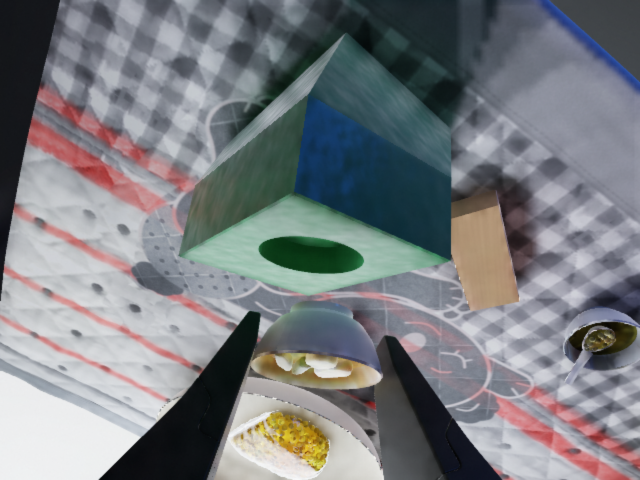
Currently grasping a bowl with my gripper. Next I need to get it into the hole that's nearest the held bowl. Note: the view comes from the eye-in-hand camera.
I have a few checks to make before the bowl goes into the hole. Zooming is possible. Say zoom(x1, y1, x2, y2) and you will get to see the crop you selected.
zoom(190, 150, 460, 420)
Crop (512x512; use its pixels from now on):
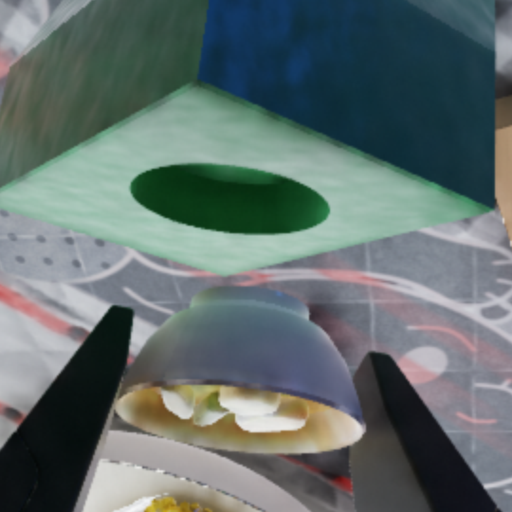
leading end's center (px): [249, 309]
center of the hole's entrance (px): [229, 202]
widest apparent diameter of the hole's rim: 201 px
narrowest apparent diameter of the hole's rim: 67 px
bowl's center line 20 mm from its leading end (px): [238, 421]
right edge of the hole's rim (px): [329, 214]
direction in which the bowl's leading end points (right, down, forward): [0.10, -0.86, 0.50]
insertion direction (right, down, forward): [0.11, -0.92, 0.37]
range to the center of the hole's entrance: 18.1 cm
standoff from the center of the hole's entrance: 25 mm
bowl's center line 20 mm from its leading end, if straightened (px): [237, 424]

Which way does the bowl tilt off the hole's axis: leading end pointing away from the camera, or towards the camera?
away

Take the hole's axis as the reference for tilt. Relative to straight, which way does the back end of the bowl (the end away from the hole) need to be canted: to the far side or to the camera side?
Far side

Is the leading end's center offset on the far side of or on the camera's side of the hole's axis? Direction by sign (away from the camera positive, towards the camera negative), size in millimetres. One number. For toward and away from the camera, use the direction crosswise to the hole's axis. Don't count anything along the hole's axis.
-14

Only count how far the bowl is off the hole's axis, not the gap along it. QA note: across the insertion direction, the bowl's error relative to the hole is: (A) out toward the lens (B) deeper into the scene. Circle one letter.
A

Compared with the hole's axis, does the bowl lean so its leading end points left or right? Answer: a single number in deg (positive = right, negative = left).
0
